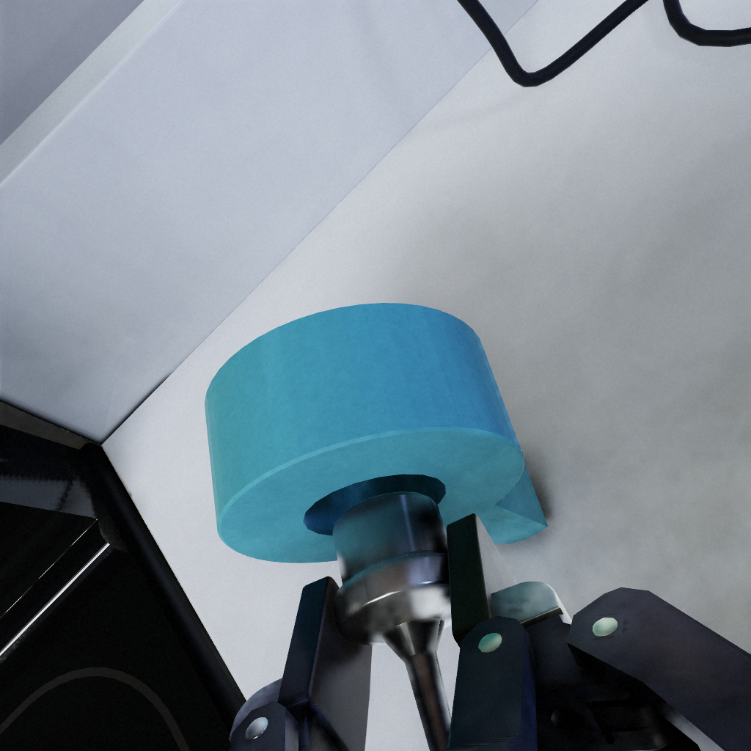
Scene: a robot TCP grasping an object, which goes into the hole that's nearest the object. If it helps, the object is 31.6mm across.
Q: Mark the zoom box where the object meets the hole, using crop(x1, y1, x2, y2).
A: crop(180, 371, 560, 751)
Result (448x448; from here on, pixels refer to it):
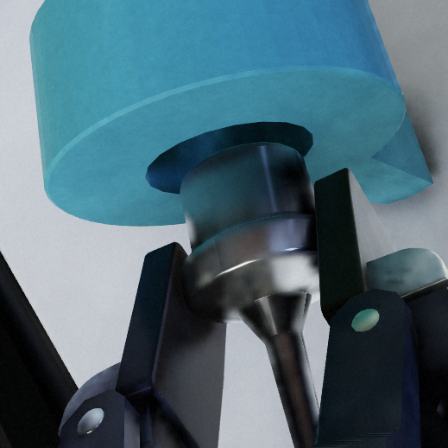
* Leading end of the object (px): [241, 173]
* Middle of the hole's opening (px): [230, 160]
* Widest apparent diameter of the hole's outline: 171 px
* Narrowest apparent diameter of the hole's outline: 61 px
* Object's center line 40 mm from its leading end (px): [294, 379]
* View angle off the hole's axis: 69°
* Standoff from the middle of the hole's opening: 2.3 mm
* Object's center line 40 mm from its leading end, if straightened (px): [292, 385]
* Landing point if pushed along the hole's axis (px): [239, 163]
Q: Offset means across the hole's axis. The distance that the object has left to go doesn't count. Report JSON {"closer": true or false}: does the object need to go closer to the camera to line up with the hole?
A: {"closer": true}
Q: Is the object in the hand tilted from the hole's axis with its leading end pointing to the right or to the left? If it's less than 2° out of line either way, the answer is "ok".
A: ok
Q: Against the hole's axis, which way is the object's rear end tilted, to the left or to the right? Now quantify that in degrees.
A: Right, 1°
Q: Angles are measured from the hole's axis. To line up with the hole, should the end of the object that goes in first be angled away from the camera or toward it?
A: toward
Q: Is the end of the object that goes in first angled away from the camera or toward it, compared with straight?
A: away
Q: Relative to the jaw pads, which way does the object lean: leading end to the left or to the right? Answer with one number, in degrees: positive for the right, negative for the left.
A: 1
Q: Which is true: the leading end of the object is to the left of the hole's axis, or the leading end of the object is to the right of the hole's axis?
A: Right
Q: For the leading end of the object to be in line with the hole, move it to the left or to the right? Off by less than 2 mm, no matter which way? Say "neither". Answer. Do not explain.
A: neither
